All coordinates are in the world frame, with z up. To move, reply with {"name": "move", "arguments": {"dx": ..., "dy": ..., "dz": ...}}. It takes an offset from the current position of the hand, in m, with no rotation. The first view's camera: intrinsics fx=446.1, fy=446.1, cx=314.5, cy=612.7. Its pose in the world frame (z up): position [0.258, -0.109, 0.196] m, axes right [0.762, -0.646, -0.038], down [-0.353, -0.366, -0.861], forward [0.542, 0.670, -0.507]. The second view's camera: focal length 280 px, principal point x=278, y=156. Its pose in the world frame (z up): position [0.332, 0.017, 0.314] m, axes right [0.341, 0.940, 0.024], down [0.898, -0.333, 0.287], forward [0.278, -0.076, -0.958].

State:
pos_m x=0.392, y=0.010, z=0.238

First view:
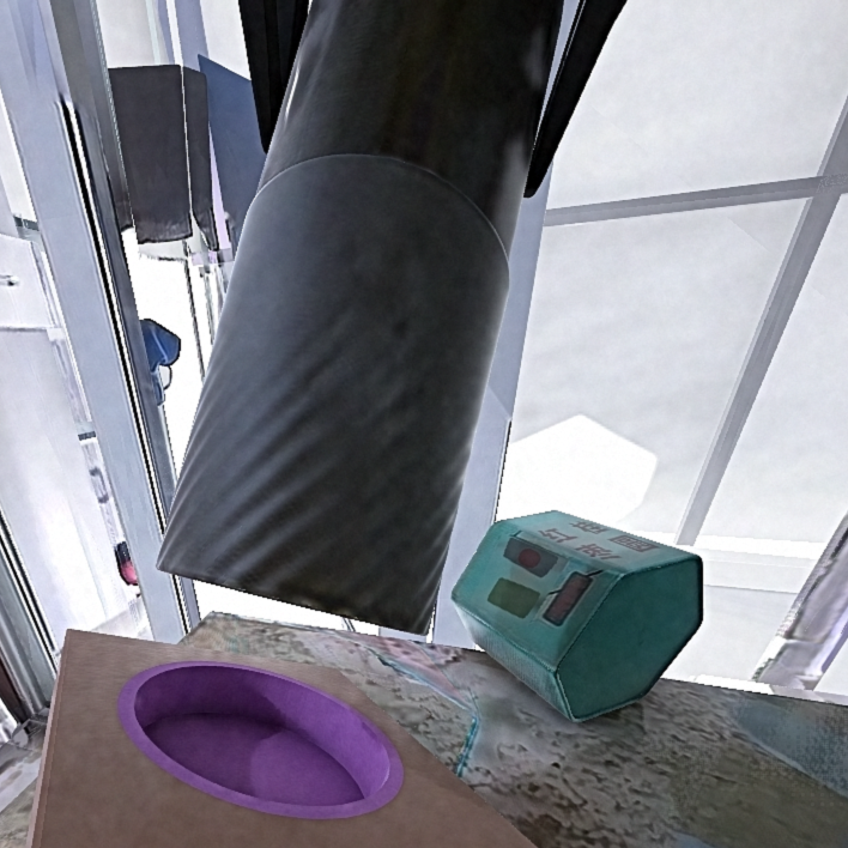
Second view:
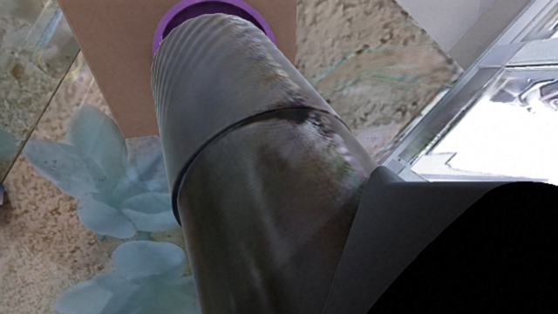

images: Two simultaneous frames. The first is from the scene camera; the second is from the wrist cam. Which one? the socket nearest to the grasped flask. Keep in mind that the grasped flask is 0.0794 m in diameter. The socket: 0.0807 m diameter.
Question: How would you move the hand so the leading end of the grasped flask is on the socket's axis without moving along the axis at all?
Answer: {"name": "move", "arguments": {"dx": 0.003, "dy": -0.001, "dz": -0.002}}
